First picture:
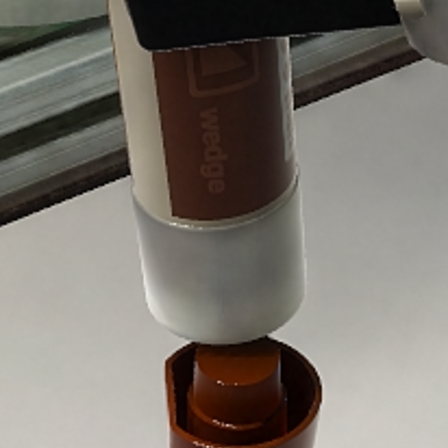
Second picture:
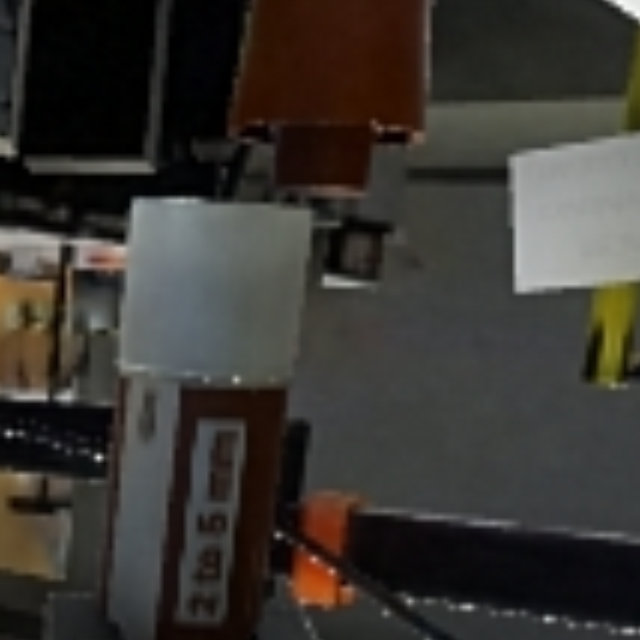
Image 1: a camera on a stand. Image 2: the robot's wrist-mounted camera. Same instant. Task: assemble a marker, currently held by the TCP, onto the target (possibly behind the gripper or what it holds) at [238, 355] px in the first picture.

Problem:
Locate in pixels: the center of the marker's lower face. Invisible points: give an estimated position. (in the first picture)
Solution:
(226, 291)

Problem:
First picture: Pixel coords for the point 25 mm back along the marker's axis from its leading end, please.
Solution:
(207, 109)

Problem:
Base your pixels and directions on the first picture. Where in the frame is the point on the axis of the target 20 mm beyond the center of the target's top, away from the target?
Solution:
(239, 213)

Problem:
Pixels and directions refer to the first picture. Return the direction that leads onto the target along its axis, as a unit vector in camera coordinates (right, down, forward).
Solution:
[0.00, 0.73, 0.68]

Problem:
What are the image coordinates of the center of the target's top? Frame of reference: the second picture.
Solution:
(317, 191)

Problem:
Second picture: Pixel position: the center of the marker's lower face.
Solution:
(222, 202)

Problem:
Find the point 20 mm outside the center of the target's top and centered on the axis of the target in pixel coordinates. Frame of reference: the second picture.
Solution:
(294, 397)

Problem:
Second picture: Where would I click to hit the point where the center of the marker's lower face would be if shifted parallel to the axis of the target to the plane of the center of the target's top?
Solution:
(223, 187)

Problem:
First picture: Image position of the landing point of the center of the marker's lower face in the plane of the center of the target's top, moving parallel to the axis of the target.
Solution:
(226, 300)

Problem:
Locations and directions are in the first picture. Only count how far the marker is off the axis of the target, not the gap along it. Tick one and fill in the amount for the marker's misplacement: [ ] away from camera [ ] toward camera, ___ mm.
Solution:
Away from camera, 9.0 mm

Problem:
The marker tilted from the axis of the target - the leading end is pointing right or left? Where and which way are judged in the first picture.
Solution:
right

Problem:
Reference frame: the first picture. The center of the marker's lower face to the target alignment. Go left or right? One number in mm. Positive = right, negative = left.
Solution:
1.3

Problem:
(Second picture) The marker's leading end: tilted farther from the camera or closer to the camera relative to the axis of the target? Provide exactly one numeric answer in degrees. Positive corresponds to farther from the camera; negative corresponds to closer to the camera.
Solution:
-5

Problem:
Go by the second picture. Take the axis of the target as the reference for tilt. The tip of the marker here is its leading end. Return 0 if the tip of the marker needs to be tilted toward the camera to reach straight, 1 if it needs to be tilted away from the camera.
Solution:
1
